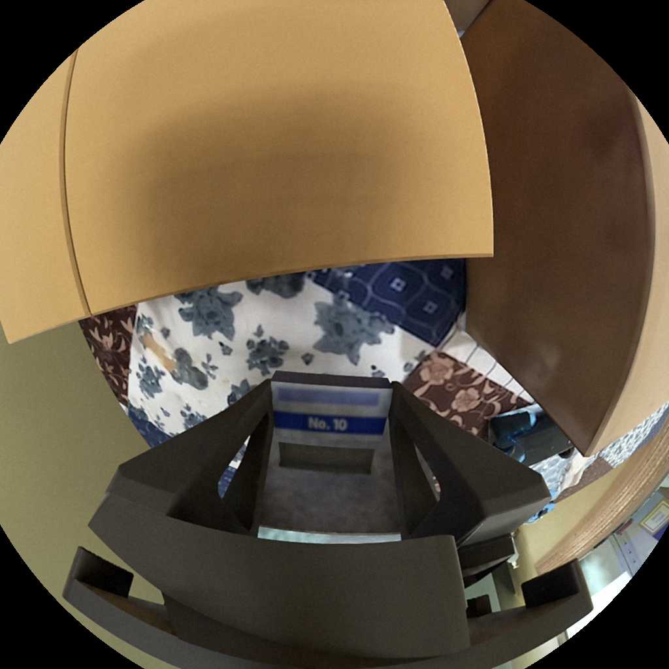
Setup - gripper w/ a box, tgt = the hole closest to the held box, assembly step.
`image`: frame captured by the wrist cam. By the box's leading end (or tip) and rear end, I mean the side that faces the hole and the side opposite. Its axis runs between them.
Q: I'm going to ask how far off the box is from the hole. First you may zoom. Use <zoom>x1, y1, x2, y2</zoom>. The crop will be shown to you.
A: <zoom>250, 360, 430, 540</zoom>
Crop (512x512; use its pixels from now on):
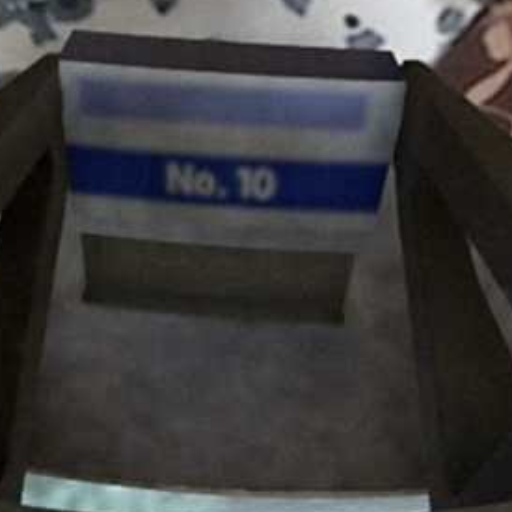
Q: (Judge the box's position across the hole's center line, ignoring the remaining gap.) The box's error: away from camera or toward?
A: Toward the camera.
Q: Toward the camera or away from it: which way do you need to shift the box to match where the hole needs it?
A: Away
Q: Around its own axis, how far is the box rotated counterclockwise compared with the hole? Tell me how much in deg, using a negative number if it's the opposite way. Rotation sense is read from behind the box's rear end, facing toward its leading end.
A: +1.4
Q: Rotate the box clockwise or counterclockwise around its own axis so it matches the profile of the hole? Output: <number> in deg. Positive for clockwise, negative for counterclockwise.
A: +1.4
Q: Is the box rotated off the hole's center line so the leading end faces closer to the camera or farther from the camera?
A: Closer
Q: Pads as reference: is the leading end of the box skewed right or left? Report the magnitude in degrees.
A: Left, 3.0 degrees
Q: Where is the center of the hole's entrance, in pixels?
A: [215, 280]
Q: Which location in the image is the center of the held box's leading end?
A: [223, 205]
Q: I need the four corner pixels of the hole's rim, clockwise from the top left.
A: [80, 231], [356, 252], [364, 324], [62, 302]
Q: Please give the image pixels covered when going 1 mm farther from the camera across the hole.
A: 4.0
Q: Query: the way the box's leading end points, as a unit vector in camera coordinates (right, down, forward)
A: [-0.07, 0.97, 0.24]
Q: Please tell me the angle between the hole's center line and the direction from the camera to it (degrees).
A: 38.6 degrees
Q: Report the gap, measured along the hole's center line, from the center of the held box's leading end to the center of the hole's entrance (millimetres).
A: 23.9 mm
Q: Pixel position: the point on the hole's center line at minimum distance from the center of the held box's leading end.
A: [223, 194]
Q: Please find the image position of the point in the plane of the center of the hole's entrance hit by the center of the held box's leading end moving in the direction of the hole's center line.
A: [216, 291]
